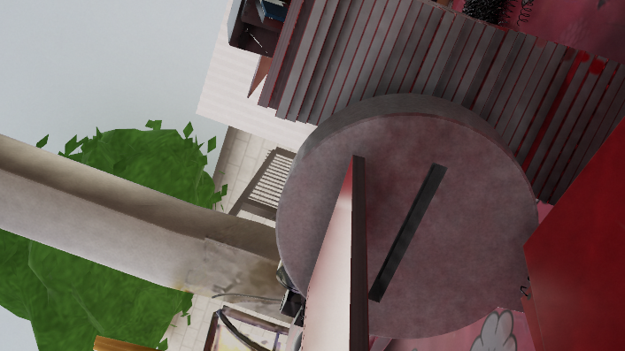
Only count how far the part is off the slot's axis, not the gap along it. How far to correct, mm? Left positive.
-33.4 mm
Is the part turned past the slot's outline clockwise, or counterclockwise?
counterclockwise
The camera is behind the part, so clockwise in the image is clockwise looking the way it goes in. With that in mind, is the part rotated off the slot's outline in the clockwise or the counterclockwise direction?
It's rotated off in the counterclockwise direction.
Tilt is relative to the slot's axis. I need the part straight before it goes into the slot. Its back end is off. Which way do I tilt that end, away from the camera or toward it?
Toward the camera.
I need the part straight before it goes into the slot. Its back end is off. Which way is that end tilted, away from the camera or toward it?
Away from the camera.
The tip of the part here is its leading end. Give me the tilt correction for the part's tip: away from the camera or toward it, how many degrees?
Away from the camera, 6°
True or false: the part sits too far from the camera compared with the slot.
False
